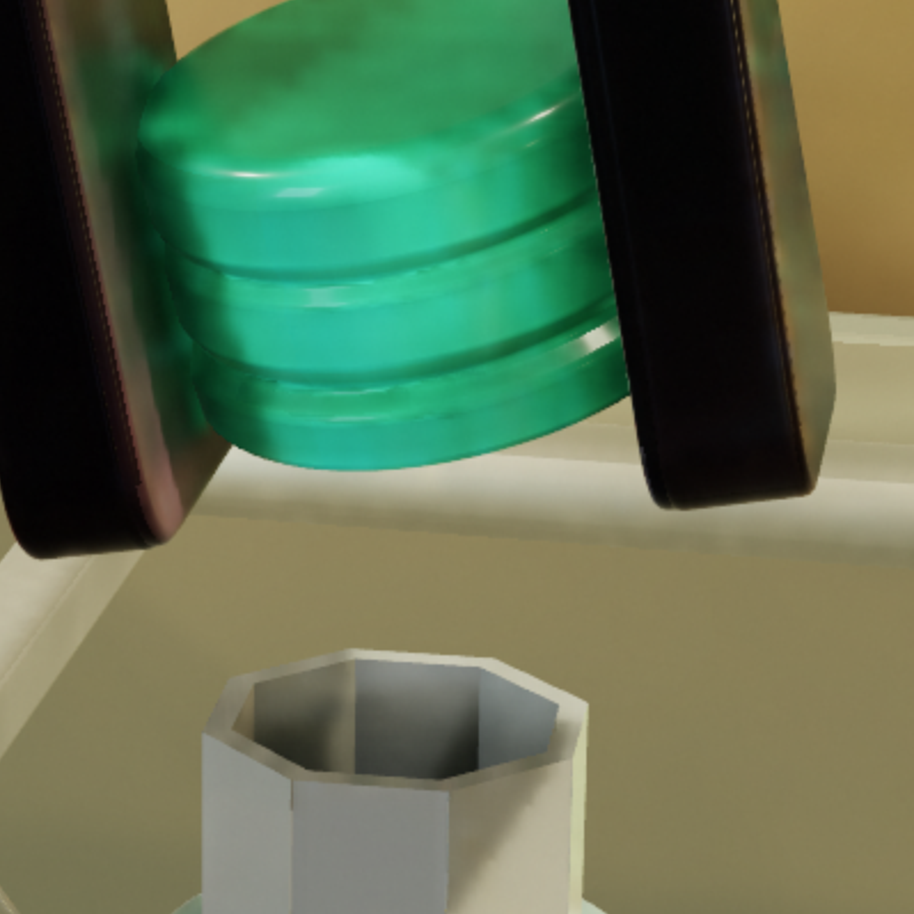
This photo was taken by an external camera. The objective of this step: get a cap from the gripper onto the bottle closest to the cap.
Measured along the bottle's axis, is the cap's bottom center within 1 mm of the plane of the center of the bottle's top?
no
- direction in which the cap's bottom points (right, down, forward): [0.25, 0.87, 0.42]
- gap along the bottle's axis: 21.2 mm
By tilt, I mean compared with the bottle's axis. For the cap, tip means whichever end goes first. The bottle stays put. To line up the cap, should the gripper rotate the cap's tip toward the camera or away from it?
Rotate the tip 10° toward the camera.
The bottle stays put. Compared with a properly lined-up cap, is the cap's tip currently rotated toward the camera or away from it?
The tip is rotated 10° away from the camera.
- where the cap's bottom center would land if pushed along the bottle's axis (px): (445, 752)
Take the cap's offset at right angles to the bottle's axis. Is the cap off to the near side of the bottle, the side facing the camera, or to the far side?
near
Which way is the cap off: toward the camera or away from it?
Toward the camera, 4.8 mm.
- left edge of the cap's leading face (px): (200, 395)
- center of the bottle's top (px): (397, 716)
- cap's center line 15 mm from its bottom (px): (385, 65)
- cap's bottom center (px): (453, 345)
